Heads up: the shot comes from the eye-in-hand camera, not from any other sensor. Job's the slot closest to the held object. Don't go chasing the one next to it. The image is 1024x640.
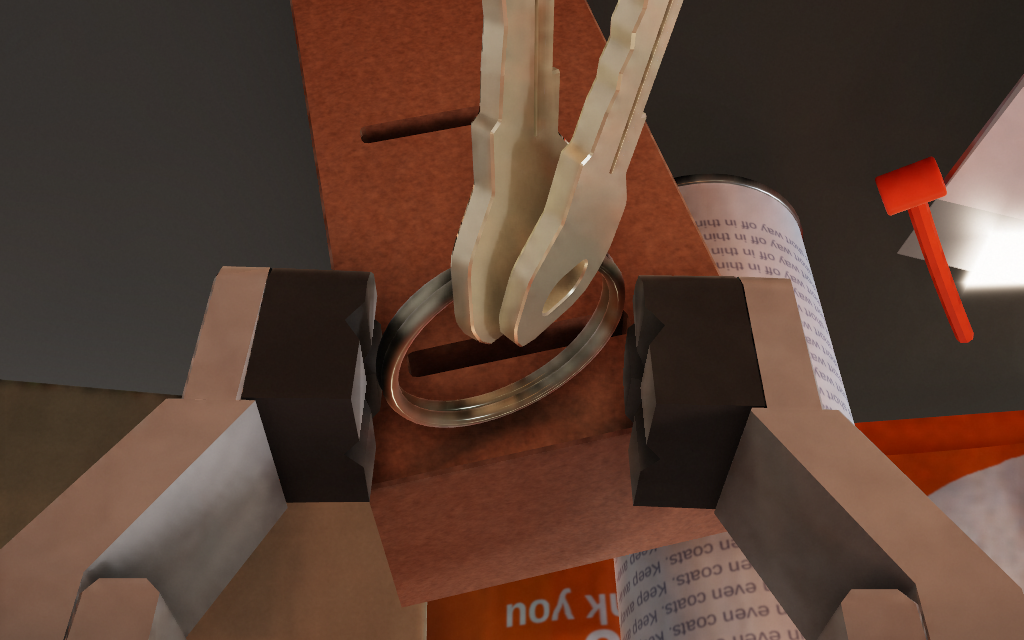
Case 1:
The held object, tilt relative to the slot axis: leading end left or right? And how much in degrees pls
left, 5.8°
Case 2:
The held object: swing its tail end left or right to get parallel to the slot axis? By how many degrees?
left, 5.8°
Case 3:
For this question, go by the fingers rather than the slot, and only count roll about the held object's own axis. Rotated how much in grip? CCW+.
+25.1°
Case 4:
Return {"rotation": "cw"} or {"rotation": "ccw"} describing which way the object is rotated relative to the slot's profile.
{"rotation": "ccw"}
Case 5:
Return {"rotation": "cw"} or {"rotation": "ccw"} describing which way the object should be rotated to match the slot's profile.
{"rotation": "cw"}
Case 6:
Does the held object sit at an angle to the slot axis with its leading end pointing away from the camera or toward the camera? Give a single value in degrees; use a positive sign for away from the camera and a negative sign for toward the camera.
1.0
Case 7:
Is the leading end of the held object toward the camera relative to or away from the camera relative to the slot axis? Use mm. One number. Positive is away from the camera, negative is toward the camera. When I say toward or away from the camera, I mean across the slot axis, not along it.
-10.6
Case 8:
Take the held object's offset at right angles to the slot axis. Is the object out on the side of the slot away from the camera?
No
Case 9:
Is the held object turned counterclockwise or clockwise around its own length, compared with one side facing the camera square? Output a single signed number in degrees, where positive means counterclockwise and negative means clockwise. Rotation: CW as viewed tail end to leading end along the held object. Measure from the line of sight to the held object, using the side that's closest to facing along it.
28.7
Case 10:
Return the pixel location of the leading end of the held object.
(496, 408)
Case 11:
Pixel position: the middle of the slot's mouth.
(520, 342)
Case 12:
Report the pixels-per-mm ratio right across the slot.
8.4
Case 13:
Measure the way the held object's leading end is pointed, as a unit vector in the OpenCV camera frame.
[-0.06, 0.62, 0.78]
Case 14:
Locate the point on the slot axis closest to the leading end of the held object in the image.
(519, 332)
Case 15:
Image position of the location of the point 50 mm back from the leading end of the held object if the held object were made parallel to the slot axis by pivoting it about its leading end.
(462, 21)
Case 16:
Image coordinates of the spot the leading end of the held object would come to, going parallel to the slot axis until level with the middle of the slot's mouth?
(497, 418)
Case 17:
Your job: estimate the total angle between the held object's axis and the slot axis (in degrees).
5.9°
